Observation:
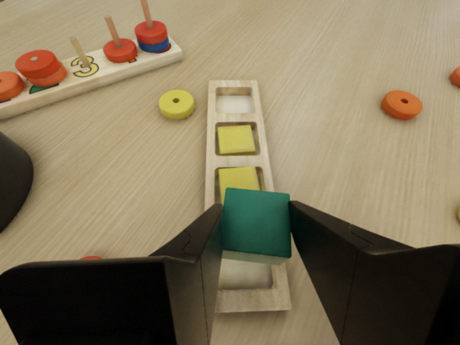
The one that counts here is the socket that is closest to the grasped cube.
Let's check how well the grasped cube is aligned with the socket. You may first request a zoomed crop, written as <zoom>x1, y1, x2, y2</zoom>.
<zoom>150, 140, 320, 310</zoom>
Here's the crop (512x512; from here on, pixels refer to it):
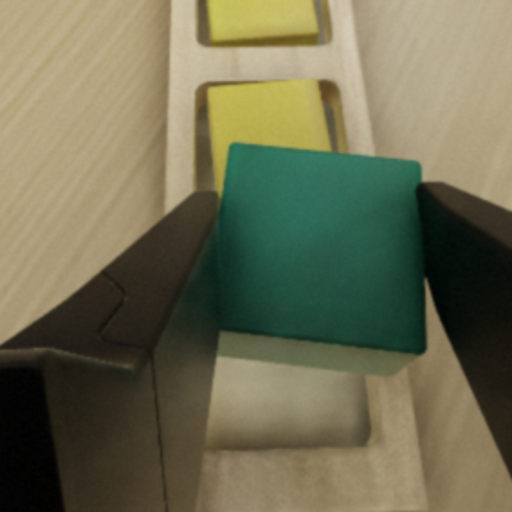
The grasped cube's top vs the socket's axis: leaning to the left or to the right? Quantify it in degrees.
1° left
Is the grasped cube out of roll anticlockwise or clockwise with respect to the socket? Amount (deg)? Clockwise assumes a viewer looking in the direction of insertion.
8° clockwise
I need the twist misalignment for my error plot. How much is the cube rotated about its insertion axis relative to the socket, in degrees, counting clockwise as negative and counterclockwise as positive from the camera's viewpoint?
-8°
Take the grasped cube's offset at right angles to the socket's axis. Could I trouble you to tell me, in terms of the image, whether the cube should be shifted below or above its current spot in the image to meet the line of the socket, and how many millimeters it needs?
Below, 8.2 mm
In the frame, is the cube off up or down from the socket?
up
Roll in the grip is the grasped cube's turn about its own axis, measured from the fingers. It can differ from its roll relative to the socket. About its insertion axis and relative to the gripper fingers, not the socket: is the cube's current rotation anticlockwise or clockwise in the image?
clockwise
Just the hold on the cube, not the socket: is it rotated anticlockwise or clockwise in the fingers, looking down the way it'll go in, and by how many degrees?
Clockwise, 9°
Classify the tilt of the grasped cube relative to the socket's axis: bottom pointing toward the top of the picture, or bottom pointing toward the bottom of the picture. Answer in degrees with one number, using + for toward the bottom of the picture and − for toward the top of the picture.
0
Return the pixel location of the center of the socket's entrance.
(282, 348)
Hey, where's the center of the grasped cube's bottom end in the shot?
(307, 279)
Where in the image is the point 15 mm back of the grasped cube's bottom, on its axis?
(314, 255)
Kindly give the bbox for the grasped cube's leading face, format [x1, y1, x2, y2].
[209, 194, 395, 379]
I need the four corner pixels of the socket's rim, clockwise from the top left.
(192, 262), (361, 258), (385, 446), (191, 453)
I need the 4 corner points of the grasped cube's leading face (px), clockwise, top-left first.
(231, 194), (394, 211), (395, 379), (209, 356)
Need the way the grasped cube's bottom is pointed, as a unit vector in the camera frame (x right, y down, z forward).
[0.00, 0.52, 0.86]
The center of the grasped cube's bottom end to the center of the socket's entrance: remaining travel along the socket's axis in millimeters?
Hard to tell from nearly end-on: roughly 13 to 30 mm. A side view would help.
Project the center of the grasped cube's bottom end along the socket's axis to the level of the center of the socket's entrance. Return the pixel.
(295, 310)
